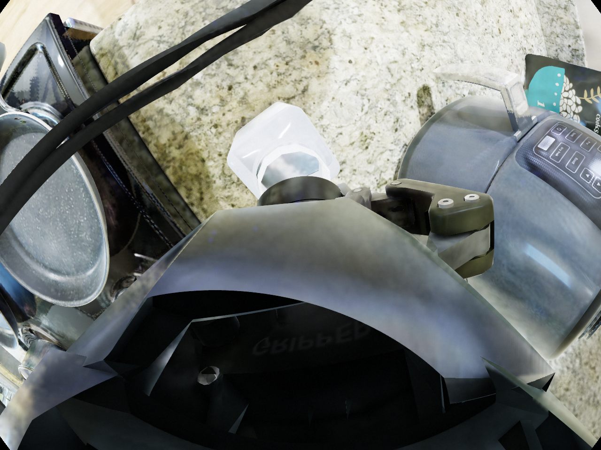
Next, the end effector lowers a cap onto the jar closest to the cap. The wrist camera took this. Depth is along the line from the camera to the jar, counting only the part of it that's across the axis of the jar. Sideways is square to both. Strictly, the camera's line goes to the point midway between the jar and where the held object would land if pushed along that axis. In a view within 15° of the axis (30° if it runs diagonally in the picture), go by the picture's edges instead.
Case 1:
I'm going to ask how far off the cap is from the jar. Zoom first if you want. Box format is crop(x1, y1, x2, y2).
crop(220, 130, 380, 290)
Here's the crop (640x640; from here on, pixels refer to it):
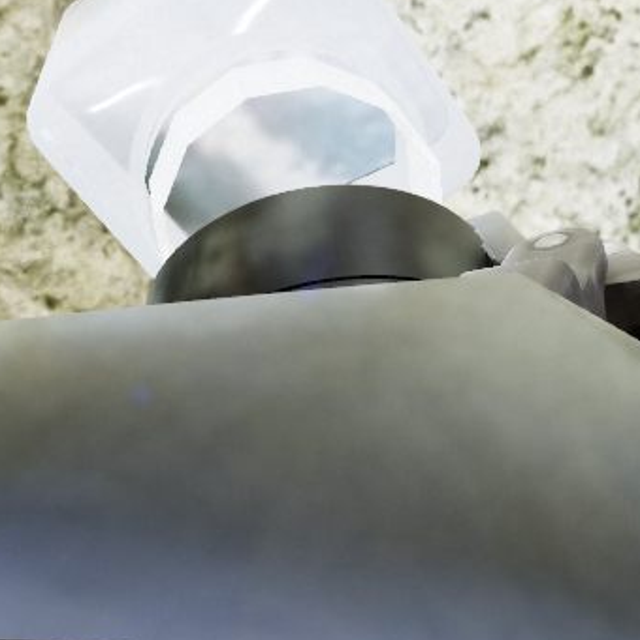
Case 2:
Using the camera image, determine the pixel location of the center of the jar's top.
(302, 221)
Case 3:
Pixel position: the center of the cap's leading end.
(321, 307)
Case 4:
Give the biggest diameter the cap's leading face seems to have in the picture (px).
352
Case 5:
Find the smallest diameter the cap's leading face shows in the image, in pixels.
218
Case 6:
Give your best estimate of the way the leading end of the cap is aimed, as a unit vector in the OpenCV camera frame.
[-0.14, -0.82, 0.56]
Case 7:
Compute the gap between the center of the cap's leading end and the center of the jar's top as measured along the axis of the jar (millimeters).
12.4
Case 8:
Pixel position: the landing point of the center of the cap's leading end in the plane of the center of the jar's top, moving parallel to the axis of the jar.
(307, 275)
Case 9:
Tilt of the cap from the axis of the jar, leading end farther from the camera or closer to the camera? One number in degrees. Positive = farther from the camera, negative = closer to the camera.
-23
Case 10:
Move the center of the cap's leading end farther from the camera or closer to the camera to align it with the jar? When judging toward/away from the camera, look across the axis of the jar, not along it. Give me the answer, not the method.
closer
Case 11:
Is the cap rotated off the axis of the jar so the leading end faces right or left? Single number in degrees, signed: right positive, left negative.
10
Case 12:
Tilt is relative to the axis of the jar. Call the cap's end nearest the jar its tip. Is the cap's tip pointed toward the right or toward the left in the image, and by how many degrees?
Toward the right, 10°
